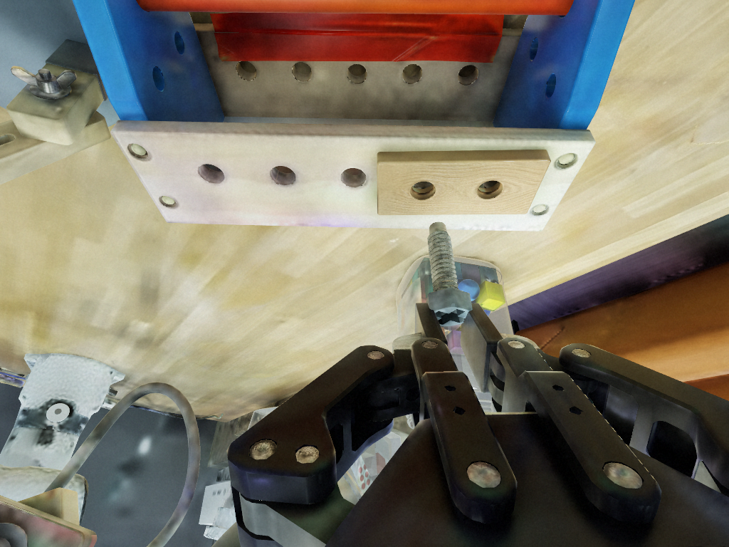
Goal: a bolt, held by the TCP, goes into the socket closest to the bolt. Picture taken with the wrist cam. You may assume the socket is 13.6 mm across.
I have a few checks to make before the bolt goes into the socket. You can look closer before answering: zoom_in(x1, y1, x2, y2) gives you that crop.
zoom_in(340, 140, 490, 290)
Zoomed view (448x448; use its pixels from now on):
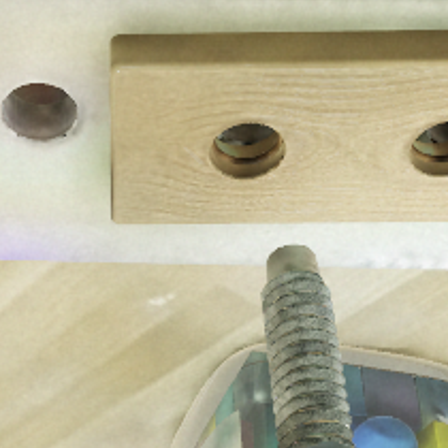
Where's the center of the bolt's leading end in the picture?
(290, 258)
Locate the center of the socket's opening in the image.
(247, 152)
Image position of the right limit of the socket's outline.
(284, 146)
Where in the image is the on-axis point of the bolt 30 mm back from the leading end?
(310, 408)
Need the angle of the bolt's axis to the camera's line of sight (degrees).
51 degrees
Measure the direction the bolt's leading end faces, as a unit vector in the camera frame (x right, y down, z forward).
[0.00, -0.84, 0.55]
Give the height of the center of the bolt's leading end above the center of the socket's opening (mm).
27.8 mm
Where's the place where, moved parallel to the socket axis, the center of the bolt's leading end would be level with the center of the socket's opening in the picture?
(277, 142)
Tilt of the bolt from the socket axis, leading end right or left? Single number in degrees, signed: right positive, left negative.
-1
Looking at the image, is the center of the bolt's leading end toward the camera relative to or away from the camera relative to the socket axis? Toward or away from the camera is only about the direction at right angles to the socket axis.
toward
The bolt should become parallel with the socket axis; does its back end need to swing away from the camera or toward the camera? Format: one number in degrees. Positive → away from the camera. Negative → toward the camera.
-1
